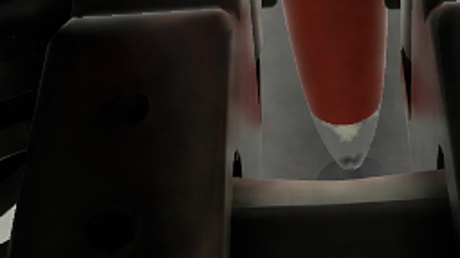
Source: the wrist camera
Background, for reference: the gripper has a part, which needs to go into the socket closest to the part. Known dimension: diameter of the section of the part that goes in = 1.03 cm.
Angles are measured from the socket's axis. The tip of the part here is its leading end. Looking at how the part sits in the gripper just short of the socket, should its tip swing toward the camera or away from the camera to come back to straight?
Its tip should swing 6° away from the camera.
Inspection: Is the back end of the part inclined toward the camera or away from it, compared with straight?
The back end is inclined 6° away from the camera.
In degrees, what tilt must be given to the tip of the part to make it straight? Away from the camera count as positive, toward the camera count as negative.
+6°
